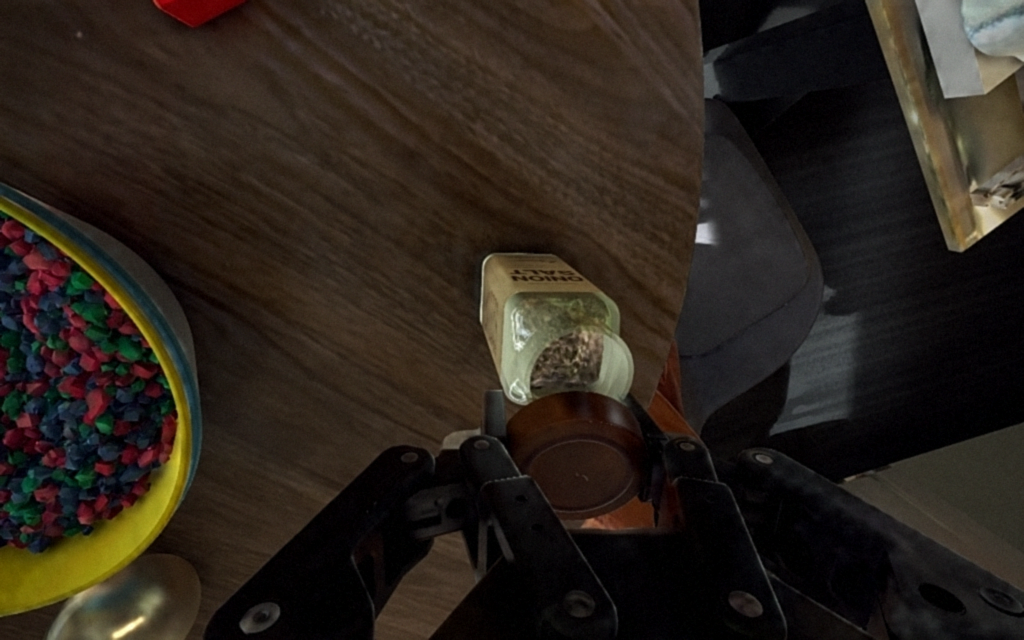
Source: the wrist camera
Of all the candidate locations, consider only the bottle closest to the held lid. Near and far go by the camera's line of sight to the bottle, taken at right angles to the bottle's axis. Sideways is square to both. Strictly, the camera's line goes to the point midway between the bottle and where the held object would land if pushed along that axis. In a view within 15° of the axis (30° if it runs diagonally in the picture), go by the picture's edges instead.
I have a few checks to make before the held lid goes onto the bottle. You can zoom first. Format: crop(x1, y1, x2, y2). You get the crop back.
crop(420, 220, 740, 540)
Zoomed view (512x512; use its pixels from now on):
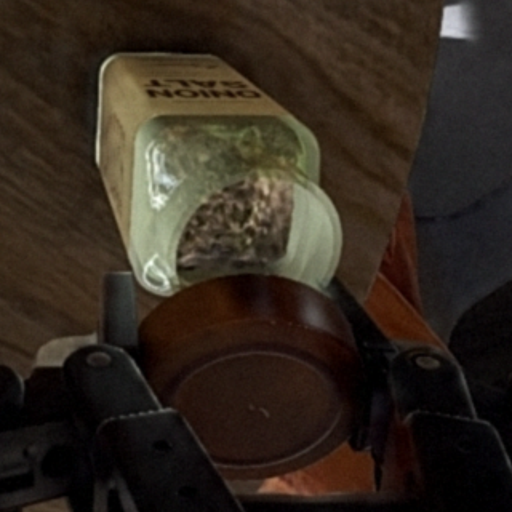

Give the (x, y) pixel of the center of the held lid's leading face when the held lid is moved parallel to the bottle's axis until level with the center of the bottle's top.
(221, 321)

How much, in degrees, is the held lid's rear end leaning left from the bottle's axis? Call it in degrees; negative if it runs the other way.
12

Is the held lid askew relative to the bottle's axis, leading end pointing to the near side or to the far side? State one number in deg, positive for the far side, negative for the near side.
-6

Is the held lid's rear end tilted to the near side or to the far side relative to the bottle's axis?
Far side

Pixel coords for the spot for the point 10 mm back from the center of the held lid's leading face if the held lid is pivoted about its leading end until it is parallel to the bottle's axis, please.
(256, 391)

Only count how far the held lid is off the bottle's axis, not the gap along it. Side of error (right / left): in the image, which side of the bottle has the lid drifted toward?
Left

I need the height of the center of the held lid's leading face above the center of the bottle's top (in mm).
14

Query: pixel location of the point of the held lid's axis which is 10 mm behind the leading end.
(248, 400)

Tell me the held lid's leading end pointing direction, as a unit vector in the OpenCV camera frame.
[-0.04, -0.53, 0.85]

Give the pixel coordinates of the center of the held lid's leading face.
(240, 359)

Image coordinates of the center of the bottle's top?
(255, 254)

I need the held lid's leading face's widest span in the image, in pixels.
226

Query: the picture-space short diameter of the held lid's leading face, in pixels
158

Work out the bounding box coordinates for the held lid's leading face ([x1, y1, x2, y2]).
[128, 272, 353, 432]

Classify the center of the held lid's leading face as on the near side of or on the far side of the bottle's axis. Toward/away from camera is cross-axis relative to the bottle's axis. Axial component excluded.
Far side

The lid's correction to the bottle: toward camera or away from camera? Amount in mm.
Toward camera, 11 mm.
